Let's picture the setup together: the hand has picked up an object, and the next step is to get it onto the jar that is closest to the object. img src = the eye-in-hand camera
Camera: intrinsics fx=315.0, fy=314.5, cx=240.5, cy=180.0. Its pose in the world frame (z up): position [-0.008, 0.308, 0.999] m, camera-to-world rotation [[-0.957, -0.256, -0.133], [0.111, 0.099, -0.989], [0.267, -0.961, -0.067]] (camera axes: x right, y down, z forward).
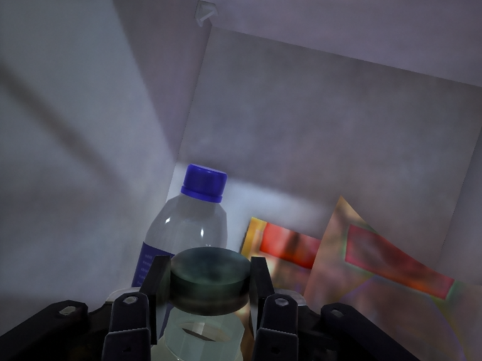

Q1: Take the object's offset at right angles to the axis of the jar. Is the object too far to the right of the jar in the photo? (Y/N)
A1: N

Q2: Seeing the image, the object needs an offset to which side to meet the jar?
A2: The right

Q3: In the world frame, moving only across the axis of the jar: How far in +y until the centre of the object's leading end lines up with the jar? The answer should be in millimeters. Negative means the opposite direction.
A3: 5.9

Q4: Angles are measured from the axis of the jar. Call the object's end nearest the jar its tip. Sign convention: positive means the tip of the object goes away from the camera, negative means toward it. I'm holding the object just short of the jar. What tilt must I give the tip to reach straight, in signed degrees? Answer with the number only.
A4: -6

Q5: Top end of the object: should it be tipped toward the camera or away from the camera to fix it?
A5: away

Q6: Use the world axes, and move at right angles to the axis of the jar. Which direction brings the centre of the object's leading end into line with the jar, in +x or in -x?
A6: -x

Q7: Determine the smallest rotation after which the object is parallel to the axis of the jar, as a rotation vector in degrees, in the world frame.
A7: [4, -10, 0]

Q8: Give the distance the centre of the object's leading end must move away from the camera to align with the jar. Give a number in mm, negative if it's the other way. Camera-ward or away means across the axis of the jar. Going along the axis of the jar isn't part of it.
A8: -5.5

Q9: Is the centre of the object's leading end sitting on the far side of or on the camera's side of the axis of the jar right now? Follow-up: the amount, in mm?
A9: far side, 5.5 mm

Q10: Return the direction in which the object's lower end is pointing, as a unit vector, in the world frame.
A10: [-0.18, -0.07, -0.98]
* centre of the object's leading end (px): (208, 291)
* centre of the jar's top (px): (207, 319)
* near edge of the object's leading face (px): (202, 316)
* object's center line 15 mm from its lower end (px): (211, 264)
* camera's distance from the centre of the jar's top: 17.7 cm
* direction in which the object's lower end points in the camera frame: [-0.10, 0.98, 0.16]
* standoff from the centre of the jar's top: 12.2 mm
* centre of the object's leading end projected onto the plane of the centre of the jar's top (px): (202, 312)
